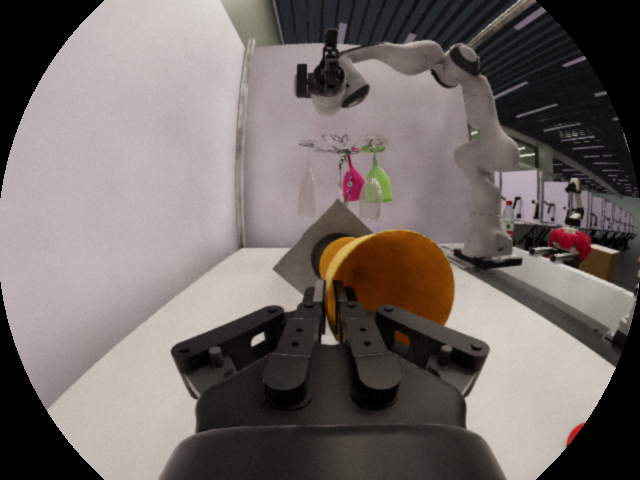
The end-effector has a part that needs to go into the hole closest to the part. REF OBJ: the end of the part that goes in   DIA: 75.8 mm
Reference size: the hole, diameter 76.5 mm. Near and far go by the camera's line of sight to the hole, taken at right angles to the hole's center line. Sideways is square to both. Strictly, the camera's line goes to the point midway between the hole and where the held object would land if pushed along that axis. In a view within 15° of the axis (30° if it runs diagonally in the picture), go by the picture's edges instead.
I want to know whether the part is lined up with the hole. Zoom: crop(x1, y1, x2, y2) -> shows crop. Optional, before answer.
crop(220, 180, 460, 420)
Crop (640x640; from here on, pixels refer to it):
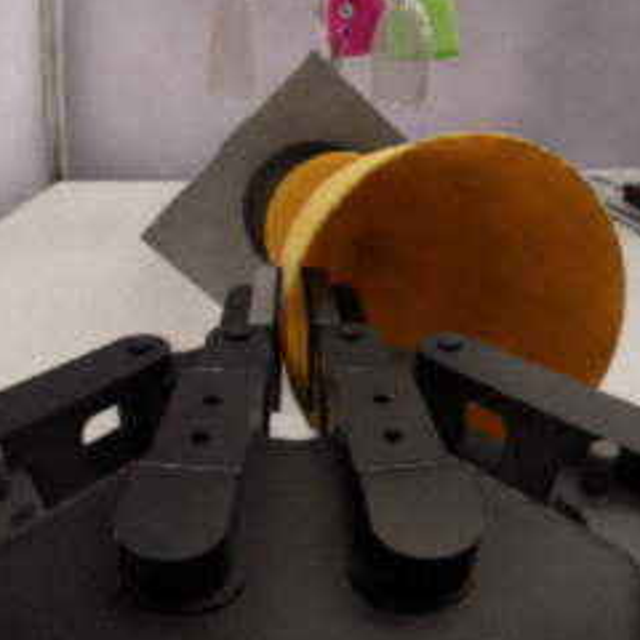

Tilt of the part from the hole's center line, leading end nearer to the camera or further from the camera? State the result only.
further

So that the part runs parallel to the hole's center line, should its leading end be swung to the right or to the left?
right

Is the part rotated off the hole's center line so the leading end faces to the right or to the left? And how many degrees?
left, 5°

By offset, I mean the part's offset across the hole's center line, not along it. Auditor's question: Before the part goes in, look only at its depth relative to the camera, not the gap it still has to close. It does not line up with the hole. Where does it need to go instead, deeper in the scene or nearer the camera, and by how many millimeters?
Nearer the camera, 5.7 mm
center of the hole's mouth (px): (313, 212)
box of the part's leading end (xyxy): [265, 152, 416, 305]
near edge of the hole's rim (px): (283, 148)
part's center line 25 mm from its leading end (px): (352, 236)
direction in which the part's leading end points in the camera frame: [-0.05, -0.01, 1.00]
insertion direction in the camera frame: [-0.04, -0.19, 0.98]

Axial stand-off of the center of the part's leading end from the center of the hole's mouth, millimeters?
Unclear at this size: roughly 22 to 54 mm. A closer look would settle it.
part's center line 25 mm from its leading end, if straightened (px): (351, 246)
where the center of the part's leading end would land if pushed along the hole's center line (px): (334, 214)
